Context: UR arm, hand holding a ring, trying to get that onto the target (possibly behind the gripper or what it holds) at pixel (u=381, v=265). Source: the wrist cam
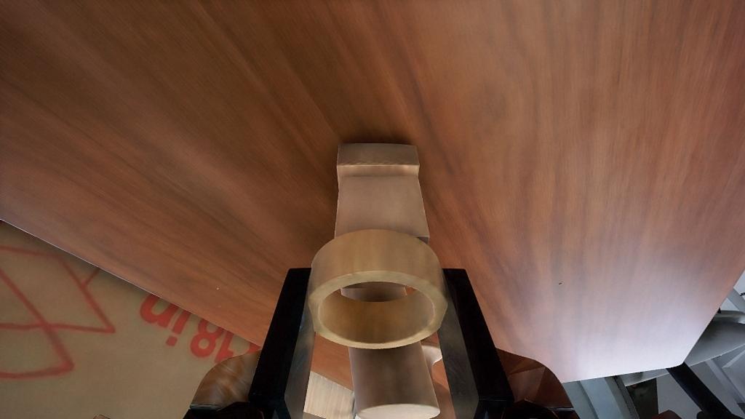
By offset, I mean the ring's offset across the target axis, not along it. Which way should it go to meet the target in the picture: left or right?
Right

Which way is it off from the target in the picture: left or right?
Left

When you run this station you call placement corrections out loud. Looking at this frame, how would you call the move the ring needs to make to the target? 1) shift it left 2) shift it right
2

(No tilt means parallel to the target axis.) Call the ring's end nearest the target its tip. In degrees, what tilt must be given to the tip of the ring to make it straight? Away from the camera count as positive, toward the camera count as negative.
-4°
